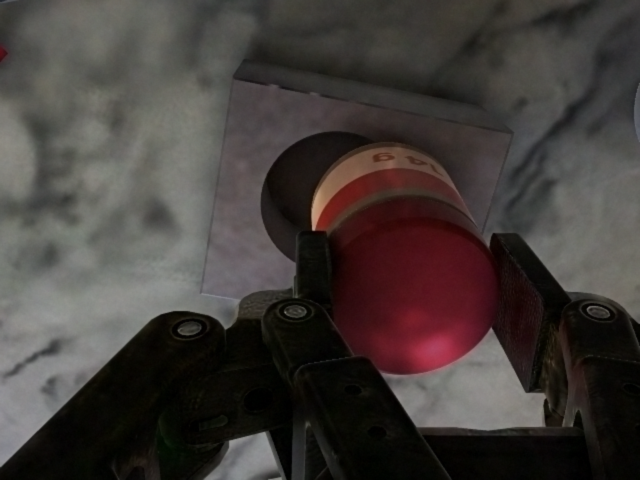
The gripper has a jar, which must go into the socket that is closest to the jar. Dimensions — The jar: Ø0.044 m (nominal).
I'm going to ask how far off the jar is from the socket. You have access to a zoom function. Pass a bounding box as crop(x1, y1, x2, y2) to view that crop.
crop(200, 30, 580, 410)
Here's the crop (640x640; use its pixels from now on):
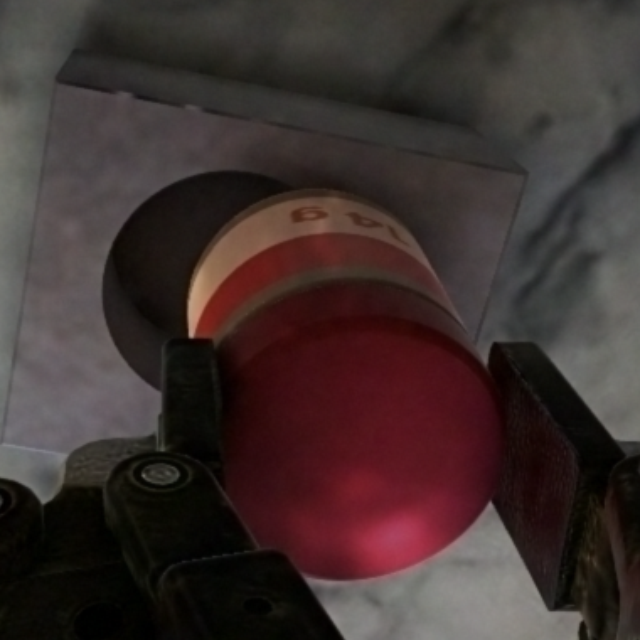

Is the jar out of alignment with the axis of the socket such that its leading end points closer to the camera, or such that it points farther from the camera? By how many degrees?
6° closer

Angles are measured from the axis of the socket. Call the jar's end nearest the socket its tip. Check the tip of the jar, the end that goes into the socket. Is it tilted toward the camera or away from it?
Toward the camera

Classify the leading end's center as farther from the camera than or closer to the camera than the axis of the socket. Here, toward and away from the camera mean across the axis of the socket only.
Farther

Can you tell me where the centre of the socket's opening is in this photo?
(227, 294)

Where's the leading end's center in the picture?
(308, 299)

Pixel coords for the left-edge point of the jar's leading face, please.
(191, 325)

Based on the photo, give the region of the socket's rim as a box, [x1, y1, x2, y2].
[102, 171, 352, 408]

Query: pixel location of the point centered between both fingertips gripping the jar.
(341, 393)

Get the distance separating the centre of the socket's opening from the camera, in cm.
20.9 cm

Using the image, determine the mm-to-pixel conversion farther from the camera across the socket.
5.2

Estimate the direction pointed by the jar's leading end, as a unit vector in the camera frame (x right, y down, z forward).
[-0.04, -0.46, 0.89]

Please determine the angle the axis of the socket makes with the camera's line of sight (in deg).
19

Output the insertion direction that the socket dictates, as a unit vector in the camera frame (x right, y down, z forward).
[-0.02, -0.37, 0.93]

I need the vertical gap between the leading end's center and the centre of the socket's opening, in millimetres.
2.9

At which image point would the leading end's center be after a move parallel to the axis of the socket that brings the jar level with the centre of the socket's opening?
(306, 294)
